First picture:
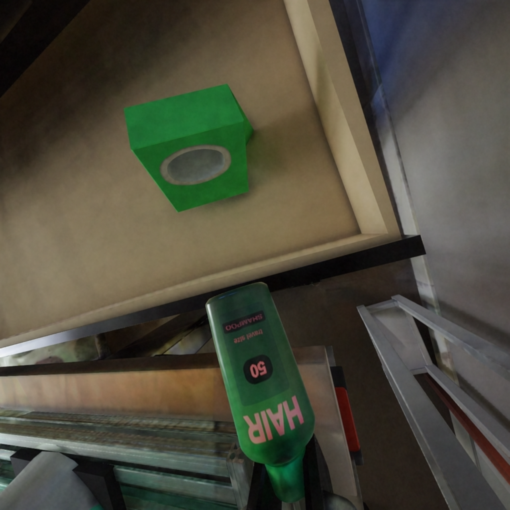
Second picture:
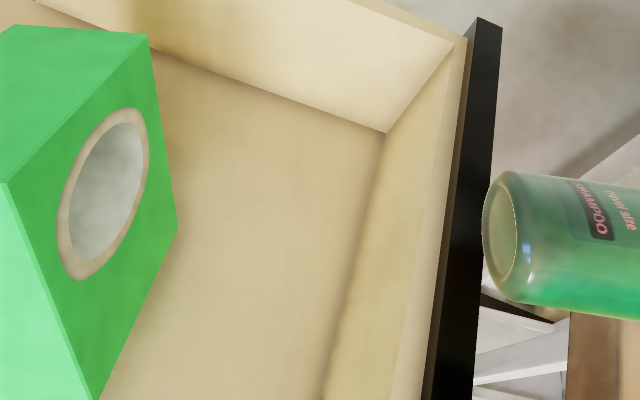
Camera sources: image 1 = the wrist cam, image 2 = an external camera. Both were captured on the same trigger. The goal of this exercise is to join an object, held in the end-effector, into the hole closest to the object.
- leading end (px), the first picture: (235,290)
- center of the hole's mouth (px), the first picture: (197,166)
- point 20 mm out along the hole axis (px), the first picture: (203,186)
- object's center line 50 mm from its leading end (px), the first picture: (261,375)
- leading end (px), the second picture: (497,229)
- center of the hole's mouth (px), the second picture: (111,186)
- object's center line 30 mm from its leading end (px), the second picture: (612,246)
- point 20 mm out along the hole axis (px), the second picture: (185,193)
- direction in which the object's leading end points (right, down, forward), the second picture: [-0.99, -0.15, 0.00]
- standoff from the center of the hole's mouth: 102.0 mm
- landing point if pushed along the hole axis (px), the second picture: (112,196)
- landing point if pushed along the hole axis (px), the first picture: (197,169)

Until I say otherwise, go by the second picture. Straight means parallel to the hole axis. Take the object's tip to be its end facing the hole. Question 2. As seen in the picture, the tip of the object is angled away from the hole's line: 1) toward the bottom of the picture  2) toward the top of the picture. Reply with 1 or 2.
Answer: 2

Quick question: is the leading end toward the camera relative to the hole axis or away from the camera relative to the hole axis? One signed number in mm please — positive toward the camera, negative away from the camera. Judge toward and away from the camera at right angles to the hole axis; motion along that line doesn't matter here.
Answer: -1.7

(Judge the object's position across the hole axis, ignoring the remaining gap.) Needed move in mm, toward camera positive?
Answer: 1.7 mm

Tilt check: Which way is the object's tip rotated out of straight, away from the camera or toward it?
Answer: The tip is rotated 2° toward the camera.
